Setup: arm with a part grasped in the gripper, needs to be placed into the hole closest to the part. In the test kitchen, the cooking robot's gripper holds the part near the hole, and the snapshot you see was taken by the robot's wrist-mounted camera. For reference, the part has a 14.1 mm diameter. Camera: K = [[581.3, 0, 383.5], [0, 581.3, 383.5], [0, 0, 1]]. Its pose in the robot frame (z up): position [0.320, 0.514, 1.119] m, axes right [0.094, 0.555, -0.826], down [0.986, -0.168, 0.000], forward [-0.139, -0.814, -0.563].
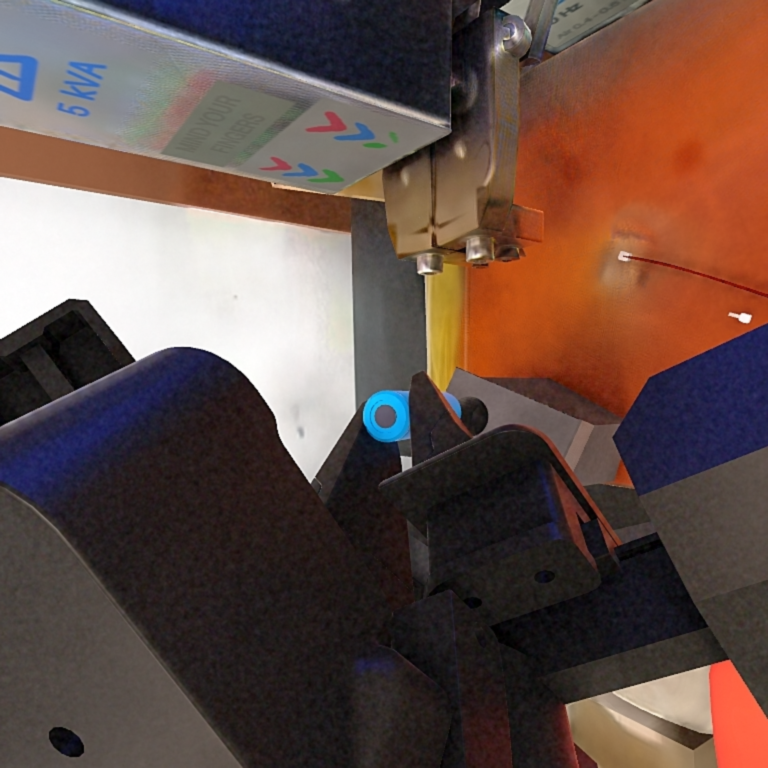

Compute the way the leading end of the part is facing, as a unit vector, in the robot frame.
[-0.07, -0.52, -0.85]
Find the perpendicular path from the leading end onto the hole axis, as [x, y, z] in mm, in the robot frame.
[-0.2, 0.7, -0.4]
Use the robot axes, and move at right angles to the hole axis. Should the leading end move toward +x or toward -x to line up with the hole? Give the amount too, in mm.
0 mm
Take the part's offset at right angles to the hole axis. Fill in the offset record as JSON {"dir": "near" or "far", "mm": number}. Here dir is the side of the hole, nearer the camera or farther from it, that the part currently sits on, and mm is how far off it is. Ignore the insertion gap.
{"dir": "far", "mm": 1}
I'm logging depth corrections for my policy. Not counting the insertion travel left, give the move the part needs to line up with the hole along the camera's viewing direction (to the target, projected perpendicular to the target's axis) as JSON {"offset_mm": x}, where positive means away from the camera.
{"offset_mm": -1}
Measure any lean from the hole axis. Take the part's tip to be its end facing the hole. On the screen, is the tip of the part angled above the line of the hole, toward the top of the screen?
Yes
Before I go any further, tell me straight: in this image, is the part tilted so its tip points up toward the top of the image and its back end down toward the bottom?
Yes
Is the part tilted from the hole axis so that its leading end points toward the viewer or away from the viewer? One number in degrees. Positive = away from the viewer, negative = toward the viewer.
4
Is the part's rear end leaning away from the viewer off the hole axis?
no
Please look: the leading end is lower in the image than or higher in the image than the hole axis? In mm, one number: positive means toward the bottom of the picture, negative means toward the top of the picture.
0
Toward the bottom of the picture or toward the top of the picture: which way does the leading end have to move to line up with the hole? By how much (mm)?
0 mm
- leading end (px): [442, 412]
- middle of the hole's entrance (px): [468, 416]
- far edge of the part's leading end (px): [423, 408]
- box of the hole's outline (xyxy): [449, 396, 488, 436]
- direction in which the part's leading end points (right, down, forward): [0.41, 0.02, 0.91]
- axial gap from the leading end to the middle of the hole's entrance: 26 mm
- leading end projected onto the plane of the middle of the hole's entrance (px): [466, 417]
